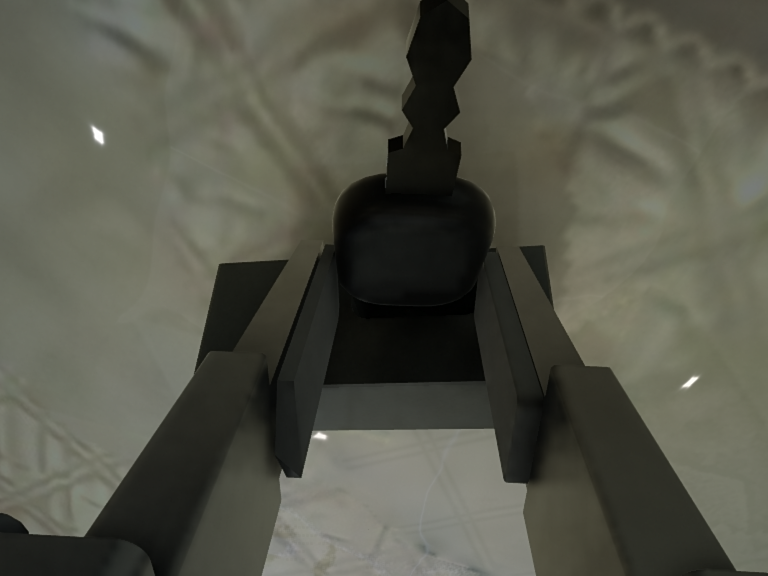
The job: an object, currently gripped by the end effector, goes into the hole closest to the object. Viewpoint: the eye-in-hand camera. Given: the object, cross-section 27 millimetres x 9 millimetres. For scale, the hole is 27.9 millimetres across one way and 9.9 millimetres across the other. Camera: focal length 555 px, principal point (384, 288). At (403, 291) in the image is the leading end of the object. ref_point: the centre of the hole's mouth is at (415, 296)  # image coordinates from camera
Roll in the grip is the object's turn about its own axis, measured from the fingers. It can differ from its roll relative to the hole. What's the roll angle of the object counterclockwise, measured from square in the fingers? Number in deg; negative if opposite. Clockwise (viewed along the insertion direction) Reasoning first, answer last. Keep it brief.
Across its leading end, its midline runs from (361, 290) to (444, 293)
Square in the fingers, that would run from (361, 289) to (444, 293)
So it's rolled about 1° counterclockwise
Answer: +1

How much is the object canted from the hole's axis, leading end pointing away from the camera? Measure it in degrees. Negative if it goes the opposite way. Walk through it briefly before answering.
Leading end at (403, 291)
50 mm back along its center line: (429, 121)
If it were straight, that would be at (360, 97)
The difference has a component of 32.2 px closer to the camera
At about 5.16 px/mm, that's 32.2 / 5.16 = 6.2 mm
Its rear end leans asin(6.2 / 50) = 7° that way, so its leading end points farther from the camera
Answer: +7

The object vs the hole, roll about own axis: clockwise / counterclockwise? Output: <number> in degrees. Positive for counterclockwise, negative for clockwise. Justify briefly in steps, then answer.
Across its leading end, its midline runs from (361, 290) to (444, 293)
Matched to the hole, that would run from (361, 289) to (444, 293)
So it's rolled about 0°
Answer: 0

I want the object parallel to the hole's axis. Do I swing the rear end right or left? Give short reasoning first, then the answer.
Leading end at (403, 291)
50 mm back along its center line: (429, 121)
If it were straight, that would be at (360, 97)
The difference has a component of 62.2 px right
At about 7.69 px/mm, that's 62.2 / 7.69 = 8.1 mm
Its rear end leans asin(8.1 / 50) = 9° that way, so its leading end points left
Answer: Left
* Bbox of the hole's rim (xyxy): [351, 274, 482, 318]
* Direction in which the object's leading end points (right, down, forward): [-0.04, 0.44, 0.90]
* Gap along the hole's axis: 2.5 mm
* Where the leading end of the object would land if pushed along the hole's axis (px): (404, 297)
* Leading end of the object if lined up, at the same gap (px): (414, 290)
